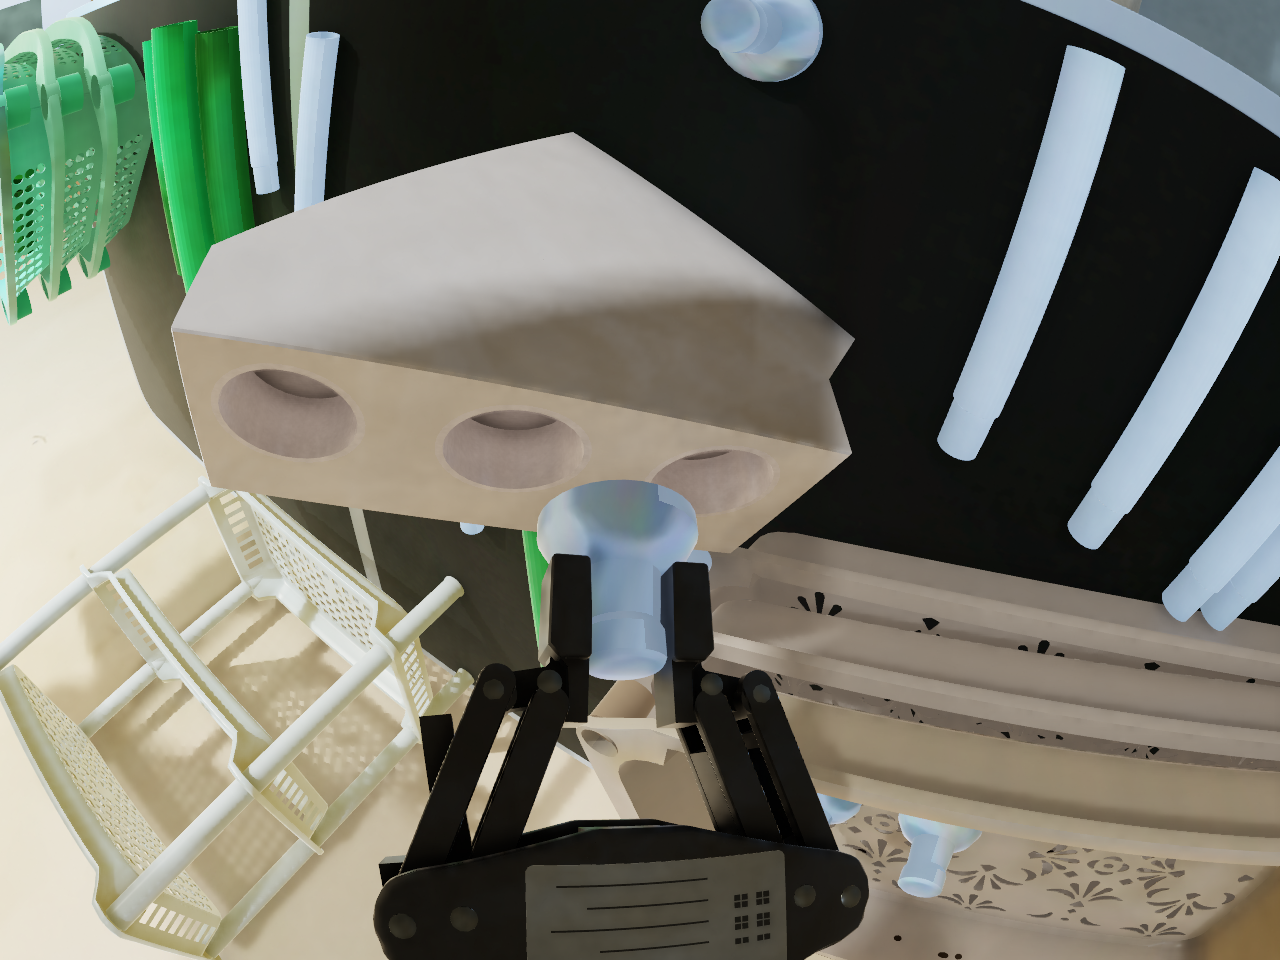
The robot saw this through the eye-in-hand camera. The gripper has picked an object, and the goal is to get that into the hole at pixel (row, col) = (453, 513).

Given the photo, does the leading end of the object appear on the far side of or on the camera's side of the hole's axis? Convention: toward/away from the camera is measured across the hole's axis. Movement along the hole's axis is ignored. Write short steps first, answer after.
Leading end at [617, 526], hole at [513, 453]
Gap along the axis ≈ 25.9 mm
Pushed straight in, it lands at [609, 430]
Its miss has a component of 20.0 px towards the camera
Scale that way ≈ 2.29 px/mm
Offset = 20.0 / 2.29 = 8.7 mm
Answer: Camera's side

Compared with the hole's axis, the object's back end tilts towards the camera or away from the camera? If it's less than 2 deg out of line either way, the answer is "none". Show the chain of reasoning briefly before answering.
If it were straight, the object would be seen about 63° from end-on
It's seen about 58° from end-on
Its back end leans 63 - 58 = 5° towards the camera, so its leading end points away from the camera
Answer: Towards

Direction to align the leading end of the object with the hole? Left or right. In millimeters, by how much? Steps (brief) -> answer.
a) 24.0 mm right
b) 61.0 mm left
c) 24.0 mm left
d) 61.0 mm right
Leading end at [617, 526], hole at [513, 453]
Gap along the axis ≈ 25.9 mm
Pushed straight in, it lands at [609, 430]
Its miss has a component of 97.3 px right
Scale that way ≈ 4.05 px/mm
Offset = 97.3 / 4.05 = 24.0 mm
Answer: c

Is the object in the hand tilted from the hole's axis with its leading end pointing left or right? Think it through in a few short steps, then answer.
Leading end at [617, 526]
30 mm back along its center line: [623, 654]
If it were straight, that would be at [627, 658]
The difference has a component of 5.4 px left
At about 4.98 px/mm, that's 5.4 / 4.98 = 1.1 mm
Its back end leans asin(1.1 / 30) = 2° that way, so its leading end points right
Answer: Right

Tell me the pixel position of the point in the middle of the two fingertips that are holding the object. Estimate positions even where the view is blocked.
[622, 571]

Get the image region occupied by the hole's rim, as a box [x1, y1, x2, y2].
[442, 410, 583, 488]

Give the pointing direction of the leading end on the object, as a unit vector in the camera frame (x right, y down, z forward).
[-0.06, -0.81, 0.59]

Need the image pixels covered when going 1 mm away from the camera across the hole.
2.2

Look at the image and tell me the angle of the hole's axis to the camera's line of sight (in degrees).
57

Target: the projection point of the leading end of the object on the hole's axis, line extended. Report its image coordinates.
[511, 546]
